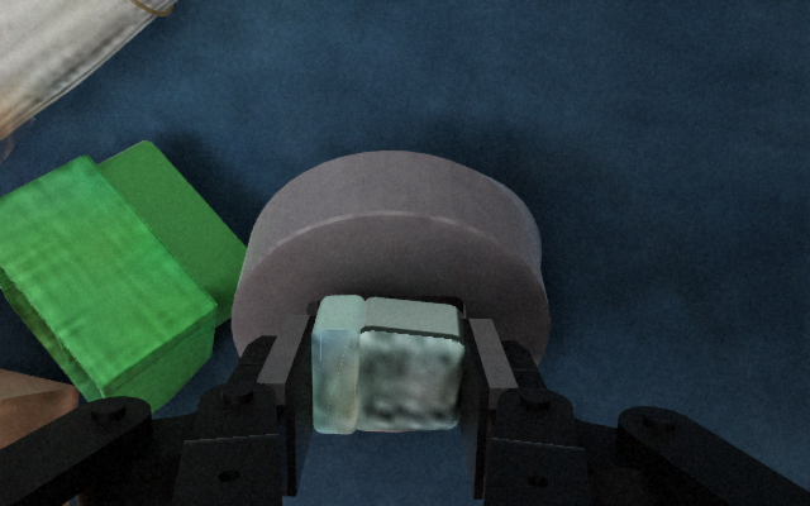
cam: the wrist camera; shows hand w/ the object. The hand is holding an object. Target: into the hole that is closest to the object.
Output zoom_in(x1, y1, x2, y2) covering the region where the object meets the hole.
zoom_in(280, 206, 580, 506)
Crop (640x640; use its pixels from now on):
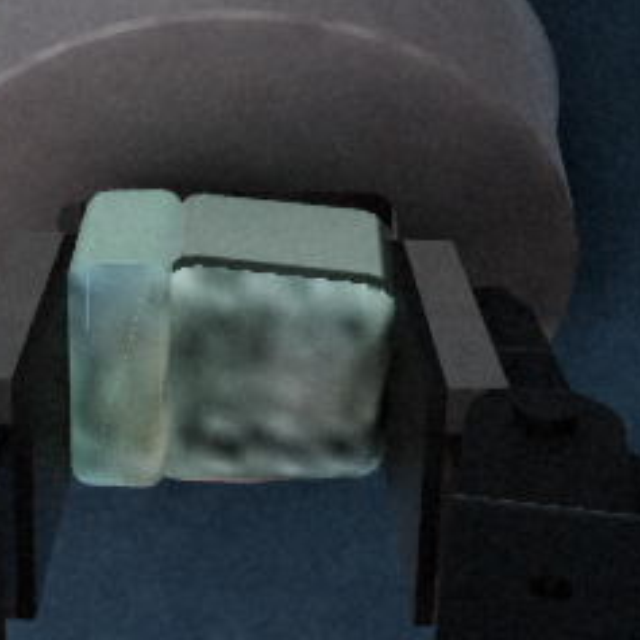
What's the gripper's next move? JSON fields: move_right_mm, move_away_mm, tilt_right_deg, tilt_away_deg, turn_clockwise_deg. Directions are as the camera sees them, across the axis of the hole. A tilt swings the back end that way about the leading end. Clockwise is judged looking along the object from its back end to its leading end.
{"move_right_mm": 0.2, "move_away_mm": 5.9, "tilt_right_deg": 0, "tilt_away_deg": 21, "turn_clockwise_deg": -8}
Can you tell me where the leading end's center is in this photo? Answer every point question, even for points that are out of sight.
(235, 293)
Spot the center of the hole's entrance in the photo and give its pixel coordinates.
(237, 283)
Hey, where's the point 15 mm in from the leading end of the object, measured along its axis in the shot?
(233, 359)
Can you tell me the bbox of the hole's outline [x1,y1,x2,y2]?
[57, 191, 398, 376]
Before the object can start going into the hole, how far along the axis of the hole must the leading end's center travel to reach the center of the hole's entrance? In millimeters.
6.8 mm
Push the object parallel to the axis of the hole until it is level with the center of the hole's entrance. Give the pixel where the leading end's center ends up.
(236, 248)
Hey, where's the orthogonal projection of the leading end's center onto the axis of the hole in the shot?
(236, 328)
